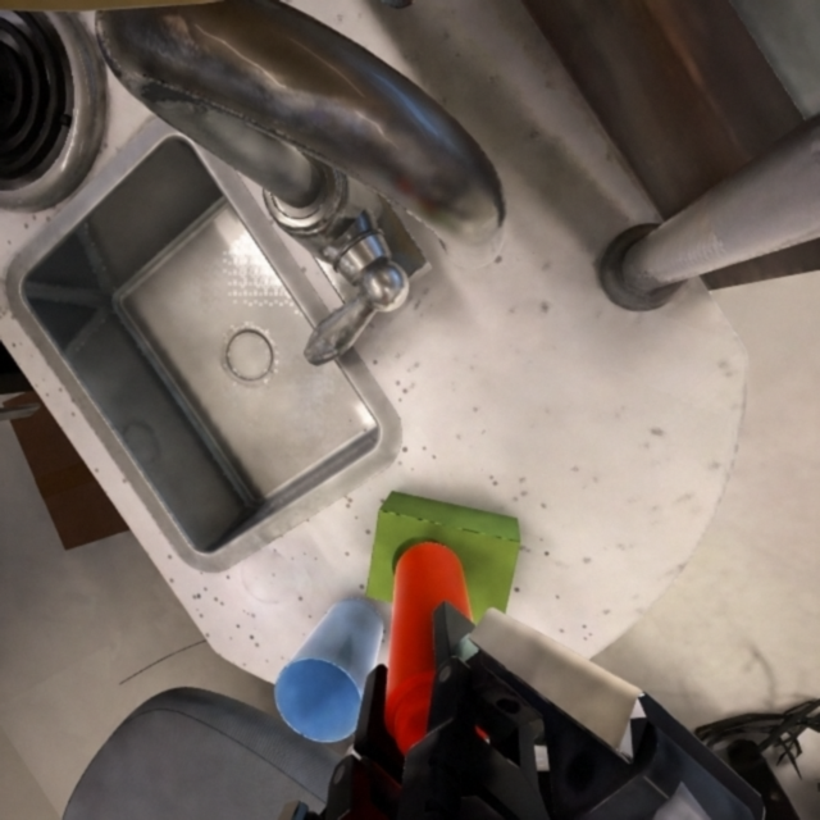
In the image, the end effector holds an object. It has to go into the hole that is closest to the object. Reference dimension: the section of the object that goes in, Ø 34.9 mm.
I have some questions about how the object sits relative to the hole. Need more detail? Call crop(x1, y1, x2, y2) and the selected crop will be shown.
crop(350, 460, 500, 610)
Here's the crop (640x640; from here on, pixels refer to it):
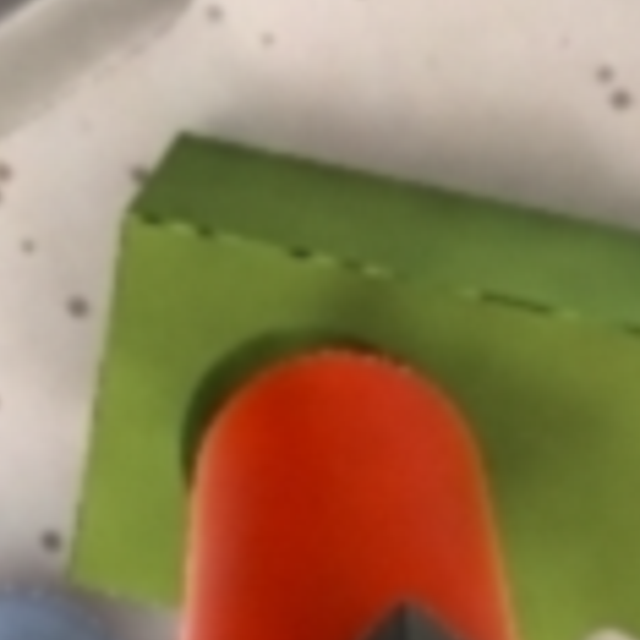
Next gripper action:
Tilt the object's tail end 9.8° left and 3.7° farther from the camera, pivoting on its leading end. Move the object 3.6 mm left and 7.1 mm farther from the camera. Then slide it straight in.
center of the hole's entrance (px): [314, 460]
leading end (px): [338, 484]
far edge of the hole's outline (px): [278, 581]
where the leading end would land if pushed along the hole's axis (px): [356, 420]
